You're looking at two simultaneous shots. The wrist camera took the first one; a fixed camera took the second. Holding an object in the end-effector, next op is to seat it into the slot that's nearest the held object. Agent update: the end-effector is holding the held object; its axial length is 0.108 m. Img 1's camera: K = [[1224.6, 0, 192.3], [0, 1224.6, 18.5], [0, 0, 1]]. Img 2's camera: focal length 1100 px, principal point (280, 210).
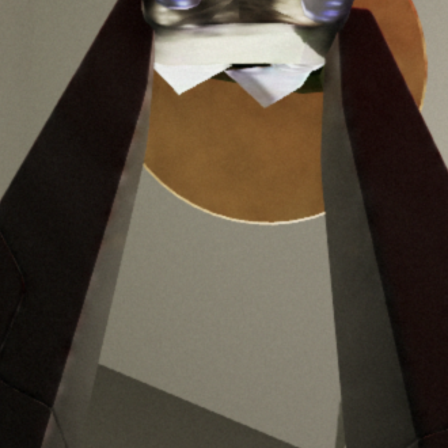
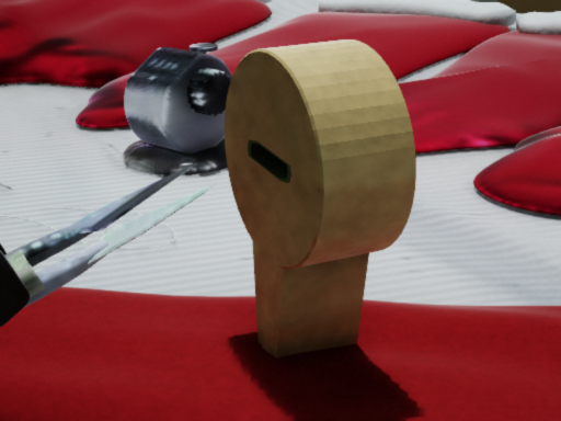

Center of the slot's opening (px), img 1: (266, 71)
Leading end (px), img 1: (222, 101)
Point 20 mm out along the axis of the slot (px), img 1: (266, 94)
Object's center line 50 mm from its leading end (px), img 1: (238, 34)
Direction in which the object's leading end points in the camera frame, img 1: [-0.02, 0.23, 0.97]
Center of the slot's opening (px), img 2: (268, 160)
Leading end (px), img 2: (208, 172)
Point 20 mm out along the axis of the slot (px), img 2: (196, 171)
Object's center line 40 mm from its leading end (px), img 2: (62, 254)
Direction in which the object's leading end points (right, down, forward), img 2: [0.84, -0.49, 0.23]
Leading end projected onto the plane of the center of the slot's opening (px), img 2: (280, 161)
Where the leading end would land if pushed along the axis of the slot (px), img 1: (225, 77)
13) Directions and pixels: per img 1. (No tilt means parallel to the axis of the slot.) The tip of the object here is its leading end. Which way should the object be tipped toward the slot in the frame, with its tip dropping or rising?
rising
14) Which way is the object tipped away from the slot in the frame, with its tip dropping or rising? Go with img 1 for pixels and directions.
dropping
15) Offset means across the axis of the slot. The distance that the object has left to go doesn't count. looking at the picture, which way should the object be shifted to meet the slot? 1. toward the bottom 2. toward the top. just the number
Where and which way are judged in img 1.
2
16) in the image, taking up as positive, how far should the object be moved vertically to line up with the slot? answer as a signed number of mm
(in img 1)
+1 mm
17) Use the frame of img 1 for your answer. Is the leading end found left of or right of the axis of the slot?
Left
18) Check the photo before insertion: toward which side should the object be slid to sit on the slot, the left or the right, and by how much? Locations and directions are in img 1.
The right, 7 mm
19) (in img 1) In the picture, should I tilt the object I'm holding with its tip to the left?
No
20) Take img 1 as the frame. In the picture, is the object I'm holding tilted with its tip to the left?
Yes
